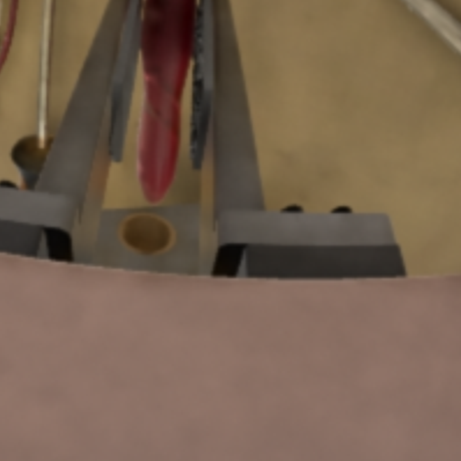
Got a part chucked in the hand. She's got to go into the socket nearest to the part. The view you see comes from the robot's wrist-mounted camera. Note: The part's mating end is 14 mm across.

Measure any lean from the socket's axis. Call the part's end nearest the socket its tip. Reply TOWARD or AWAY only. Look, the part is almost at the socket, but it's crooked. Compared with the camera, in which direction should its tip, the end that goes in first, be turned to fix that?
TOWARD

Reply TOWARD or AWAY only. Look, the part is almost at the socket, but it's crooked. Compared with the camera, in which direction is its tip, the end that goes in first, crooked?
AWAY

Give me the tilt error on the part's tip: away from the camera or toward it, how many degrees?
Away from the camera, 10°

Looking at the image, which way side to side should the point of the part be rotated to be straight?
Left
